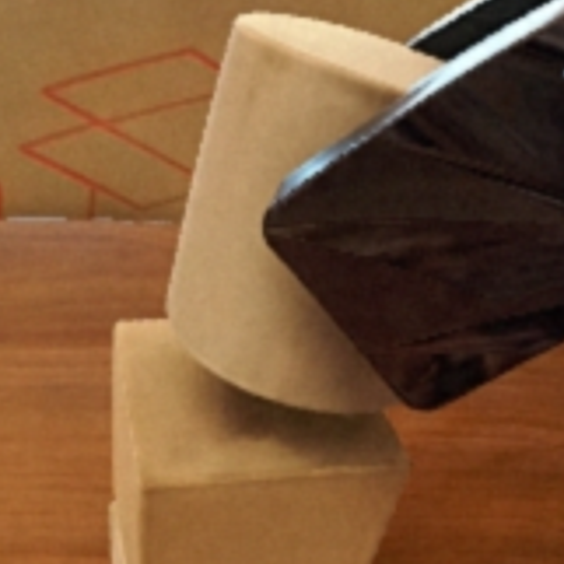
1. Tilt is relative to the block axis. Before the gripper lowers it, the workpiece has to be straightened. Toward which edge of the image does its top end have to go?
Left
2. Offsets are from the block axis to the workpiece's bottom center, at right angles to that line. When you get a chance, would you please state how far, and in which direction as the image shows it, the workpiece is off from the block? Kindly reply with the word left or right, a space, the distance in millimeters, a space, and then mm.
right 4 mm
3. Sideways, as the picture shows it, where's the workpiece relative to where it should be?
Too far right
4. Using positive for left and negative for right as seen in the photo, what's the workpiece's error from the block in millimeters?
-4 mm
